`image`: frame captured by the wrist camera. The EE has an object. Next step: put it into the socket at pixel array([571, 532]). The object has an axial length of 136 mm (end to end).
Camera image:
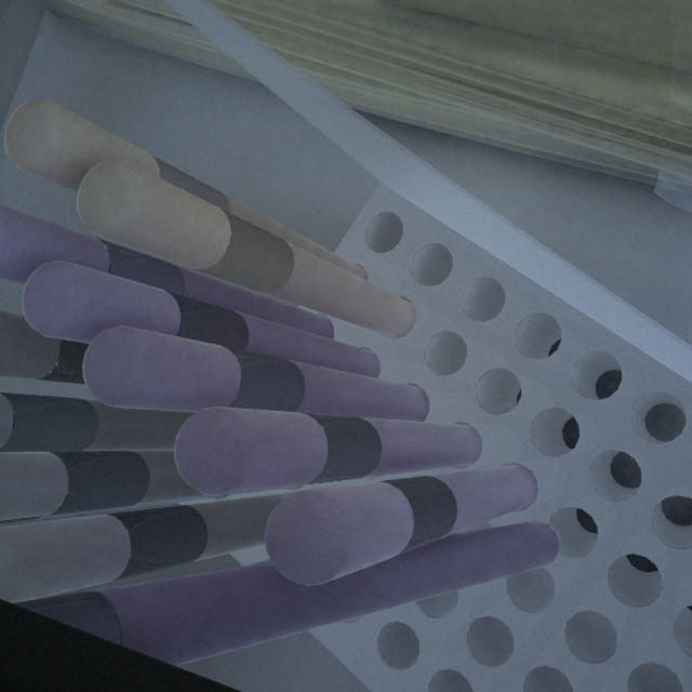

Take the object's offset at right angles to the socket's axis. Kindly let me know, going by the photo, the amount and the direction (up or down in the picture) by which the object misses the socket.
Down, 2 mm

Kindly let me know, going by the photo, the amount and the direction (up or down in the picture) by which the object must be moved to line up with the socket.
Up, 2 mm

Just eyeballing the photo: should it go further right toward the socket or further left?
It should go further right.

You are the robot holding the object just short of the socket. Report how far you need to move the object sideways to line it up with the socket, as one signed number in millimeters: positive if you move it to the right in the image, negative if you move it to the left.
+5 mm

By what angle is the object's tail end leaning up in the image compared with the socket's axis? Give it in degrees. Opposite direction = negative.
0

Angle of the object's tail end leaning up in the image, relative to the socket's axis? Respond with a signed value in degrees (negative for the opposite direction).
0

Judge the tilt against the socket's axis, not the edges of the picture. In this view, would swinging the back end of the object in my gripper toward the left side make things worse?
Yes

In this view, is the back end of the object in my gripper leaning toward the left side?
Yes

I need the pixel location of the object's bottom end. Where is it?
(540, 543)

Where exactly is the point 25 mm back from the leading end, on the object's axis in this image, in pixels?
(476, 556)

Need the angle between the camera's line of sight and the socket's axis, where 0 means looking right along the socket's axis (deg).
10

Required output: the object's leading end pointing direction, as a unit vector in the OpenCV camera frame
[0.62, 0.10, 0.78]

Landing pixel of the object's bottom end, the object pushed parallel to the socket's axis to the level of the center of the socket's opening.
(543, 541)

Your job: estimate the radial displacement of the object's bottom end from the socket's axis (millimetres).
6
